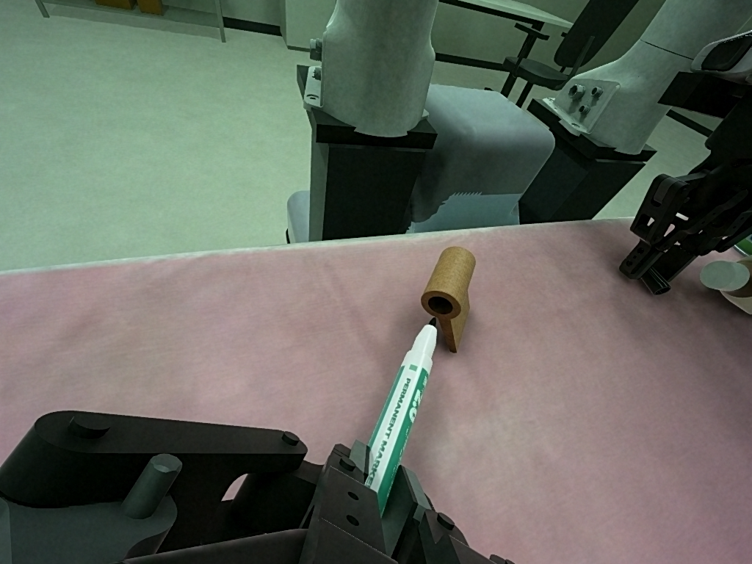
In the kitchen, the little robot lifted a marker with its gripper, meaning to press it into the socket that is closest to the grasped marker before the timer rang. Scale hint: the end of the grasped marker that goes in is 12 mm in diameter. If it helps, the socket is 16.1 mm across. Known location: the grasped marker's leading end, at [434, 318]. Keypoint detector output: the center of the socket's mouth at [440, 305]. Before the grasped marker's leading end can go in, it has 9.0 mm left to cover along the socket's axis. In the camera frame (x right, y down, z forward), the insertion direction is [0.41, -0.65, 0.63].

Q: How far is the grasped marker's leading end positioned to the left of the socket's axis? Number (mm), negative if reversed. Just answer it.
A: 0.4
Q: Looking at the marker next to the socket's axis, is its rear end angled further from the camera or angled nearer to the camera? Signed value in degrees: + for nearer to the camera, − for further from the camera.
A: 1
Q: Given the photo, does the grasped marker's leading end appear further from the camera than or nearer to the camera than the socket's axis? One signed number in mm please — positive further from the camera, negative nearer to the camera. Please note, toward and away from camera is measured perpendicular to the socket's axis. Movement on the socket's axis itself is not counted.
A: 3.0
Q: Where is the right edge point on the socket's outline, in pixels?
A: [452, 310]
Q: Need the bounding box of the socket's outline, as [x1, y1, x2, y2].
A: [428, 296, 452, 314]
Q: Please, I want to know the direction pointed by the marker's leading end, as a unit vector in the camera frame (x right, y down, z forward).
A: [0.41, -0.65, 0.65]
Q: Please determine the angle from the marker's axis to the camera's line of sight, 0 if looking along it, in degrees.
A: 51°
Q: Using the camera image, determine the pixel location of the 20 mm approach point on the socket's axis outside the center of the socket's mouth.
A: [431, 329]
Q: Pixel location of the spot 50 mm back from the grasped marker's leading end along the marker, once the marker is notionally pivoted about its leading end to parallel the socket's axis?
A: [407, 388]
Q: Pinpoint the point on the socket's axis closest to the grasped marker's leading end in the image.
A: [436, 315]
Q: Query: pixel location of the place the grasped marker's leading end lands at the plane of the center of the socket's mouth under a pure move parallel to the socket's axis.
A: [438, 308]
